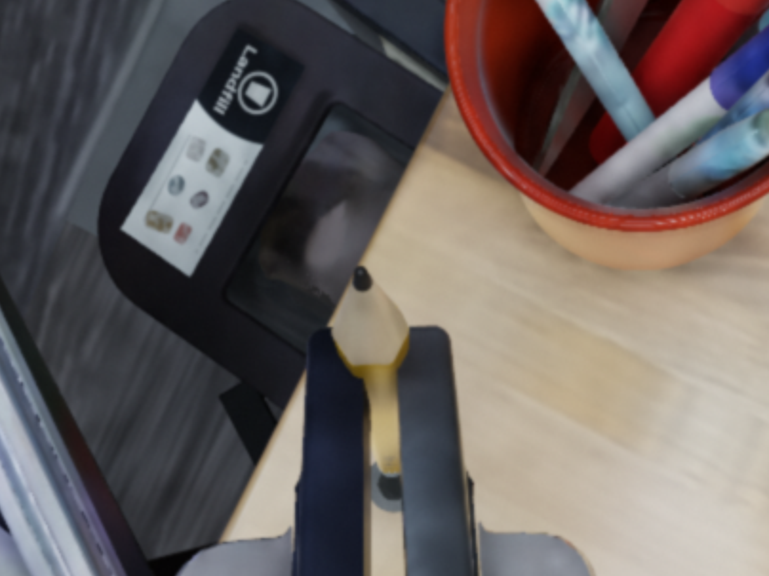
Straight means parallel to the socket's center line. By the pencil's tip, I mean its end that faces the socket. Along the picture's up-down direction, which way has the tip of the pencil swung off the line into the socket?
Downward

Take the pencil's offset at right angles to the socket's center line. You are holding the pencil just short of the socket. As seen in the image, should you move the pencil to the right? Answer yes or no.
No

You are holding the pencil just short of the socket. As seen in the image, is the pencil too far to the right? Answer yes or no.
Yes

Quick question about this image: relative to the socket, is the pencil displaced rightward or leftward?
It's displaced rightward.

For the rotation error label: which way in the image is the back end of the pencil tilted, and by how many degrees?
Right, 13°

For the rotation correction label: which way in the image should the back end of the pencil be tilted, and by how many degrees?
Left, 13°

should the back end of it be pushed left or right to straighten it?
left

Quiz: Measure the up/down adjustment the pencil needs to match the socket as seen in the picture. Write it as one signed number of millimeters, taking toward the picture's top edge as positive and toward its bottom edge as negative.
-6 mm

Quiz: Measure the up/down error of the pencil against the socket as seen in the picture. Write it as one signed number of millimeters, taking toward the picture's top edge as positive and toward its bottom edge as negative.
+6 mm
